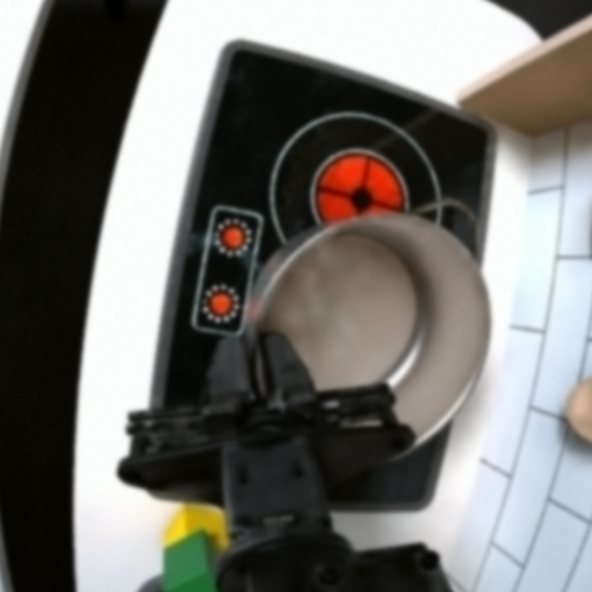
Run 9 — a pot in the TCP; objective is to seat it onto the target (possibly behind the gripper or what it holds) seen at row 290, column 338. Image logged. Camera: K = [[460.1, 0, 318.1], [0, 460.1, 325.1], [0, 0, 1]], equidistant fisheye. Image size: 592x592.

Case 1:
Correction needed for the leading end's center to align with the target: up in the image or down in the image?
Up
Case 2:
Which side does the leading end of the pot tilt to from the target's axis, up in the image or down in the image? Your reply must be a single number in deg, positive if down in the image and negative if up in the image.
-10.9
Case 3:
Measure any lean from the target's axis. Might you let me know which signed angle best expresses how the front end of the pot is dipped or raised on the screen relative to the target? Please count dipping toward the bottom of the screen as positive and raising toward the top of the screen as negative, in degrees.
-10.9°
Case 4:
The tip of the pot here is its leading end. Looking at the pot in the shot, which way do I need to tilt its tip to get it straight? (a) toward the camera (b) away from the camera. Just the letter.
b
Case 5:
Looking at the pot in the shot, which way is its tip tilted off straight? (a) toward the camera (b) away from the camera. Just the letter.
a
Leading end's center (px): [342, 318]
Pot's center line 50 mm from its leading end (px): [382, 349]
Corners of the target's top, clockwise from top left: [235, 47], [489, 130], [422, 503], [154, 489]
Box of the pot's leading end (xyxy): [250, 225, 422, 402]
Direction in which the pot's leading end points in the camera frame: [-0.32, -0.29, 0.90]
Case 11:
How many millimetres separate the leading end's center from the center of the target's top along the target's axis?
Unclear at this size: roughly 0 to 25 mm. A closer look would help.
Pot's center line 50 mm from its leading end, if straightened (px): [379, 327]
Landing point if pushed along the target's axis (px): [332, 316]
